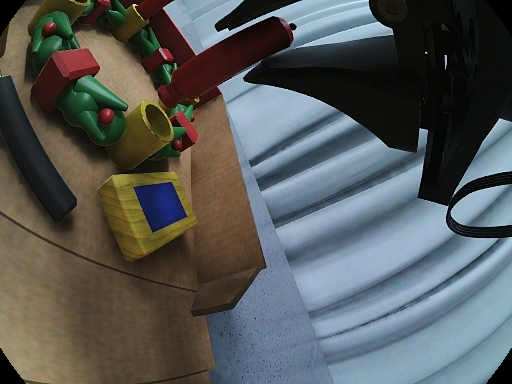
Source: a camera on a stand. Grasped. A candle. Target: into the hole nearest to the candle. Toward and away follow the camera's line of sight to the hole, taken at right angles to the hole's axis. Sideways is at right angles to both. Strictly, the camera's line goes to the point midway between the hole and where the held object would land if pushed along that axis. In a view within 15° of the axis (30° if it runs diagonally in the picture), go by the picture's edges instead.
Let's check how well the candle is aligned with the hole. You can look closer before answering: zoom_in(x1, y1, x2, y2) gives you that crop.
zoom_in(80, 20, 250, 190)
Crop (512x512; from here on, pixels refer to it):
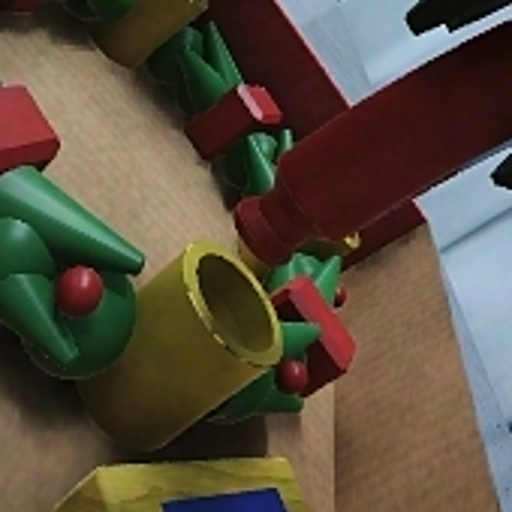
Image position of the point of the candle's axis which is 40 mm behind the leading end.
(491, 88)
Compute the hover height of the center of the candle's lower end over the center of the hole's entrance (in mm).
8.9 mm
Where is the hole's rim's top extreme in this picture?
(203, 255)
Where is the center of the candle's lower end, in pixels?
(255, 239)
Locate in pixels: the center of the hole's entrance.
(236, 302)
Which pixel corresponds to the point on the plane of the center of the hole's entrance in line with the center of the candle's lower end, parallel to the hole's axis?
(211, 272)
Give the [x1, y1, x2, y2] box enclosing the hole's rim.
[196, 254, 273, 352]
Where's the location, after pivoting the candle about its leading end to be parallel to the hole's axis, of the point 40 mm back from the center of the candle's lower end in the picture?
(496, 94)
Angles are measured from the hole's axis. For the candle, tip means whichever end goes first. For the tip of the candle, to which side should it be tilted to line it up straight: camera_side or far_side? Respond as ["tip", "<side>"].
["tip", "far_side"]
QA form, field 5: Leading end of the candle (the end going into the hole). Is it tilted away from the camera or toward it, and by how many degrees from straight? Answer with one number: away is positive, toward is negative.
-3°
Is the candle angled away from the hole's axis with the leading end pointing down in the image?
yes
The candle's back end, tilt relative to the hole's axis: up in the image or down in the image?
up
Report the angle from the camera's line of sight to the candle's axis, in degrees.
73 degrees
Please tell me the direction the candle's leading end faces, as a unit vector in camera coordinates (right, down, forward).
[-0.87, 0.47, 0.17]
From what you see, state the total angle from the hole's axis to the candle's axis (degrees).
4 degrees
